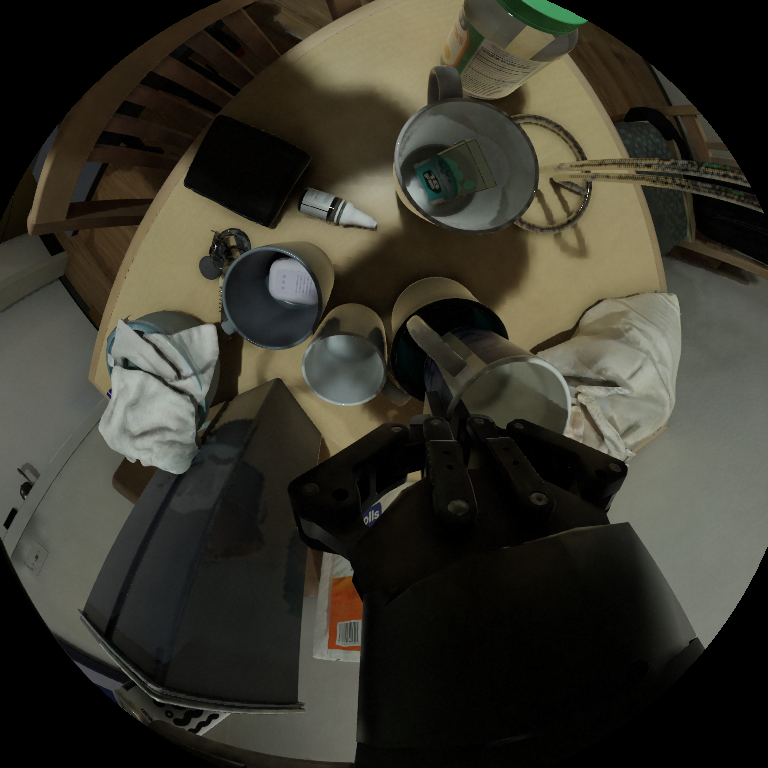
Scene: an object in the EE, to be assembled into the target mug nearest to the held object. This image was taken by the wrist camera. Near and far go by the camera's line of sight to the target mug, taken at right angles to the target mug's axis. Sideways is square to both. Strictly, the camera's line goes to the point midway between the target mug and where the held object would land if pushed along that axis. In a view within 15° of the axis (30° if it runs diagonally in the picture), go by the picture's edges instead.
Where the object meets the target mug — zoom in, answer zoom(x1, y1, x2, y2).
zoom(310, 250, 610, 550)
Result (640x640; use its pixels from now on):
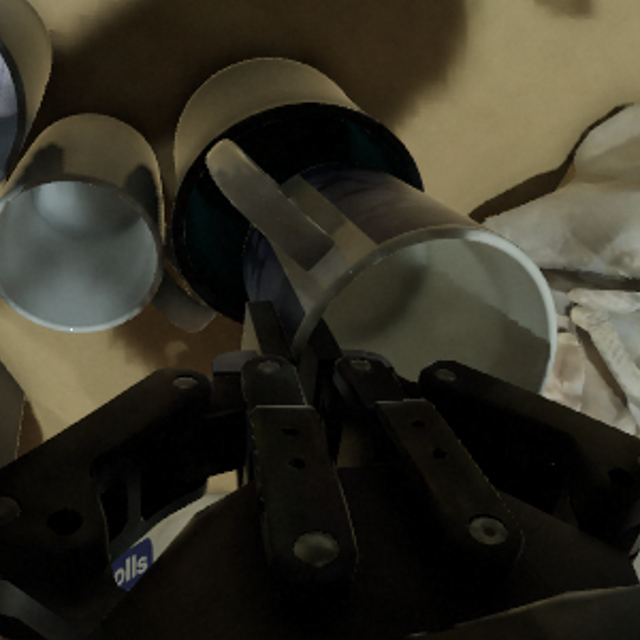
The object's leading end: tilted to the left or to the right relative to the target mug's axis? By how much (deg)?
6 deg left
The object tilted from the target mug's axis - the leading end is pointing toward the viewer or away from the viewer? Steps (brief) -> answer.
If it were straight, the object would be seen about 35° from end-on
It's seen about 24° from end-on
Its tail end leans 35 - 24 = 11° toward the viewer, so its leading end points away from the viewer
So: Away
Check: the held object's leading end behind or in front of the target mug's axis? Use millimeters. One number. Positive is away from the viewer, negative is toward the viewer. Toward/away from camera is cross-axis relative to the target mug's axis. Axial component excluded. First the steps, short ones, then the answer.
Leading end at (337, 258), target mug at (303, 231)
Gap along the axis ≈ 10.6 mm
Pushed straight in, it lands at (331, 244)
Its miss has a component of 22.8 px away from the viewer
Scale that way ≈ 2.13 px/mm
Offset = 22.8 / 2.13 = 10.7 mm
So: +10.7
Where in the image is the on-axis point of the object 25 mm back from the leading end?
(356, 280)
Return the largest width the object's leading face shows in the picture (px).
192
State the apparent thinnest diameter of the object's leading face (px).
175
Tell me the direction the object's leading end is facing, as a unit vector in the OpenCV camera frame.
[0.00, -0.36, 0.93]
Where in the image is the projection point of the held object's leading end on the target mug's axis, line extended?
(309, 245)
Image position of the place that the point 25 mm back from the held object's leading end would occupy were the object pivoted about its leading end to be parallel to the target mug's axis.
(354, 295)
